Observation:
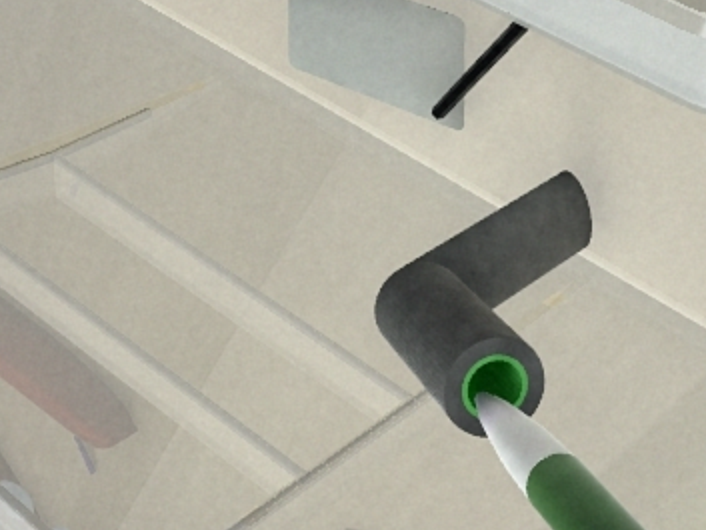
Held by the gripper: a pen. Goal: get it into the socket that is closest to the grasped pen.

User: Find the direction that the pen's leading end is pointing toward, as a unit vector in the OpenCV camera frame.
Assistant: [-0.30, -0.24, 0.92]
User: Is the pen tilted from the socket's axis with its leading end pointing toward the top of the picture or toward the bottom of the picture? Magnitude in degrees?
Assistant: 0°
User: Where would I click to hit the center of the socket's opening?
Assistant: [495, 387]
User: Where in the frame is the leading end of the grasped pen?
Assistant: [479, 395]
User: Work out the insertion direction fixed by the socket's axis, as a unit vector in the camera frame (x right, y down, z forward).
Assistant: [-0.31, -0.25, 0.92]
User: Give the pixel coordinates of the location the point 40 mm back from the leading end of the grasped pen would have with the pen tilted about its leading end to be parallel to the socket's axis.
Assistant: [581, 510]
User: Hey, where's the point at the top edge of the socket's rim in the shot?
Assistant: [495, 360]
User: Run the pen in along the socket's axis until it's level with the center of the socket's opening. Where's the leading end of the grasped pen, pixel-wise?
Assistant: [473, 389]
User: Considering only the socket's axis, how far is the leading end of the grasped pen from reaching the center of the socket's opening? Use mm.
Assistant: 2.6 mm
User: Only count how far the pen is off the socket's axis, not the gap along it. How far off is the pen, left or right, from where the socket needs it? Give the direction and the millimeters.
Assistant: 3.5 mm left
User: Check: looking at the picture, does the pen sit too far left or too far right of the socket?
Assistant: Too far left
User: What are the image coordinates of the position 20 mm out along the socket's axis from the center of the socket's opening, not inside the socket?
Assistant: [542, 438]
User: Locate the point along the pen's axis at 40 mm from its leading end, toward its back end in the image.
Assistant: [579, 509]
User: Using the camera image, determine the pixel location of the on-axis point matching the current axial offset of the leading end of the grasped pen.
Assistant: [500, 394]
